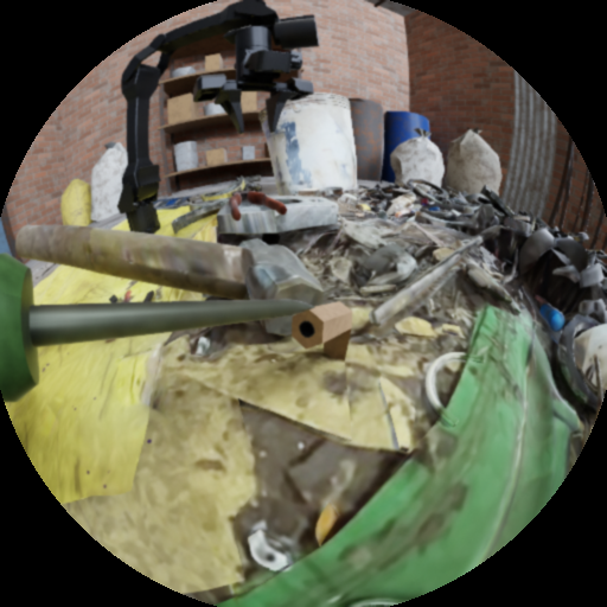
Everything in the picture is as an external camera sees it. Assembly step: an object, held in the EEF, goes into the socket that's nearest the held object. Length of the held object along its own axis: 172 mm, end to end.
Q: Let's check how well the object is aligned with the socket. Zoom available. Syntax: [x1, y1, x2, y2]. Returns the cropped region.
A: [230, 230, 350, 350]
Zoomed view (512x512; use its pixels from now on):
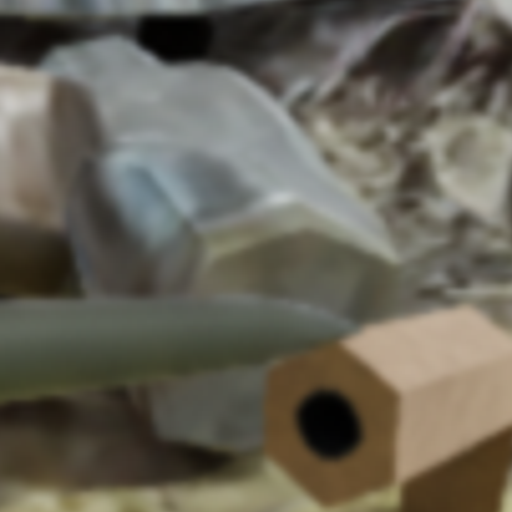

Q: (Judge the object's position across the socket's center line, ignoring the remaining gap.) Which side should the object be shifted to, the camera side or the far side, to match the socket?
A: The far side, 8.0 mm.

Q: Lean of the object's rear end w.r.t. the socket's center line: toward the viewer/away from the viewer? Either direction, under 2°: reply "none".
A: Toward
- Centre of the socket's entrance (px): [328, 424]
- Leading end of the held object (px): [340, 324]
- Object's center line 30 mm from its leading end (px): [97, 343]
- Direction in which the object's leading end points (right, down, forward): [0.45, -0.02, 0.89]
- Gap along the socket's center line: 6.1 mm
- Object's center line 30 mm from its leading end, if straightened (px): [50, 379]
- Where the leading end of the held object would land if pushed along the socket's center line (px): [378, 317]
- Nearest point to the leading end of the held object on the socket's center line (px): [289, 438]
